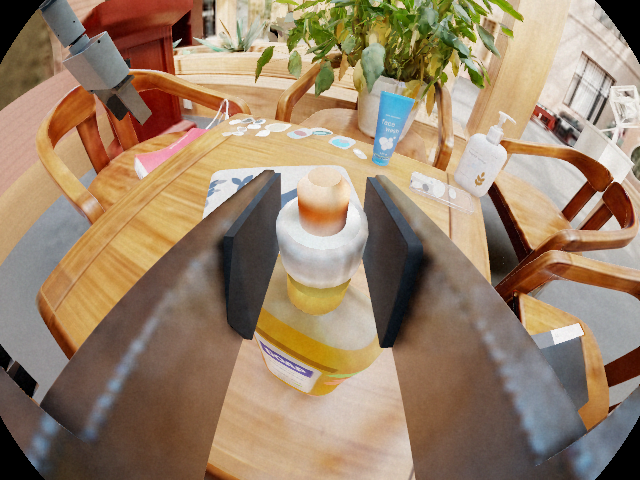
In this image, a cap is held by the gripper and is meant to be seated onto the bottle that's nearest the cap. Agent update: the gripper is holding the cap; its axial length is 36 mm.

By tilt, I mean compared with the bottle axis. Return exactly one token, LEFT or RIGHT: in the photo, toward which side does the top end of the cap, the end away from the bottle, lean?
LEFT
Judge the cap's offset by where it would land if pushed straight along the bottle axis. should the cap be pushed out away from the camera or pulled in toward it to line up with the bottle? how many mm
pulled in toward the camera, 5 mm
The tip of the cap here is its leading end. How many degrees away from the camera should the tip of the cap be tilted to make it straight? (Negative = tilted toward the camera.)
-2.7°
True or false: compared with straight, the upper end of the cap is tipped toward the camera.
True
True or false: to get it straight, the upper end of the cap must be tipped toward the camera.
False
